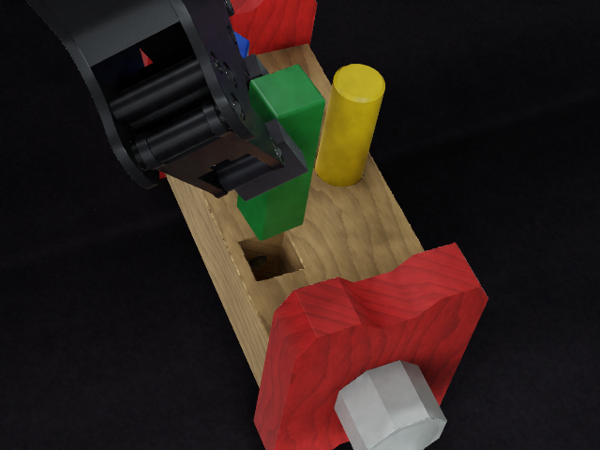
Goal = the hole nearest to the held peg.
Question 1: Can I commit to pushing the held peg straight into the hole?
Not yet. Turn the held peg 7° clockwise, as seen from its top. Shift the held peg 2 mm right. Then push it straight in.

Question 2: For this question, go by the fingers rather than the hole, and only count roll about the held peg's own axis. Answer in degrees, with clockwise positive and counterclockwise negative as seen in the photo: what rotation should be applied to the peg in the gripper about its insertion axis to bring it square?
+14°

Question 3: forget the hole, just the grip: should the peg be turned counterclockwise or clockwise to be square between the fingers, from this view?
clockwise

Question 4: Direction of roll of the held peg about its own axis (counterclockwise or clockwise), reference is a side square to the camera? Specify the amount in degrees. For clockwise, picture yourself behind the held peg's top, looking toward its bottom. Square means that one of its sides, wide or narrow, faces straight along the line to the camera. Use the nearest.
36° counterclockwise

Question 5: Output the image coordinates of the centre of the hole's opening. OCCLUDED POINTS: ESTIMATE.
(271, 254)

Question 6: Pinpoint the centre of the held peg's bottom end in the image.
(269, 215)

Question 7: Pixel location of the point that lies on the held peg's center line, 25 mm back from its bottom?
(277, 161)

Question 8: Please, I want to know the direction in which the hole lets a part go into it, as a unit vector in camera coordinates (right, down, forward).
[-0.12, 0.58, 0.80]

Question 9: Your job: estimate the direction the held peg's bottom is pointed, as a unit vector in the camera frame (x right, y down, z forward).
[-0.11, 0.58, 0.81]

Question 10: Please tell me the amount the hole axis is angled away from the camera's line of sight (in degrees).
35

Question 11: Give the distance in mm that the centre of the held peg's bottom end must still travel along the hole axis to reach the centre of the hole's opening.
20 mm

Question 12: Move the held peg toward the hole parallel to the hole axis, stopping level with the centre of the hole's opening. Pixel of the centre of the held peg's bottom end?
(263, 254)

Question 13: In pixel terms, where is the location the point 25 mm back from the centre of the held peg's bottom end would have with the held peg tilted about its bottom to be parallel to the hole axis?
(278, 161)
